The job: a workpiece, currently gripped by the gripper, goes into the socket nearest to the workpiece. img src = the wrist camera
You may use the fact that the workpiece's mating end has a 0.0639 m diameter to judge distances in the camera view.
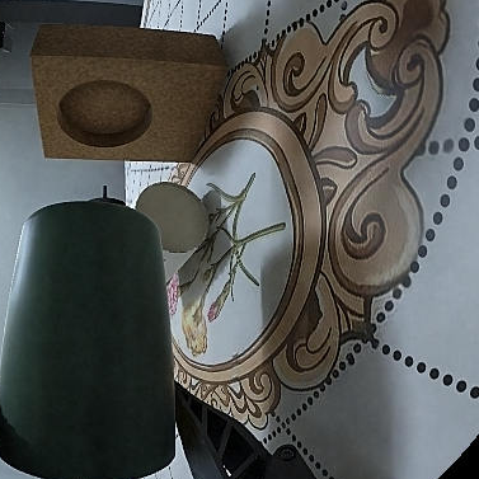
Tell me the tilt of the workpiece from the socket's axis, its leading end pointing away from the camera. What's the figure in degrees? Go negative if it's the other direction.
-5
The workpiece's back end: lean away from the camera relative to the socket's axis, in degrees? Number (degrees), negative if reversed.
5
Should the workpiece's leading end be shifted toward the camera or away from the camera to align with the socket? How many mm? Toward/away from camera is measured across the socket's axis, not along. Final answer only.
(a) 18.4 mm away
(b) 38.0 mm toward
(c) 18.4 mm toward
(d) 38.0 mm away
a
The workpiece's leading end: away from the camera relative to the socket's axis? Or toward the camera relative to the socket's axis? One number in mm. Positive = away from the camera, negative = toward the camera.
-18.4
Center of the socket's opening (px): x=104, y=117
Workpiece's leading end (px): x=91, y=222
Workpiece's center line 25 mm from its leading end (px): x=89, y=274
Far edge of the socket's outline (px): x=103, y=147
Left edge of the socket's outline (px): x=56, y=116
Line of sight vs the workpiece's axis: 69°
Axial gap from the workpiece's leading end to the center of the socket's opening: 86.1 mm
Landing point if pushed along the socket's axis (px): x=96, y=96
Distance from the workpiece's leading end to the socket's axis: 19.2 mm
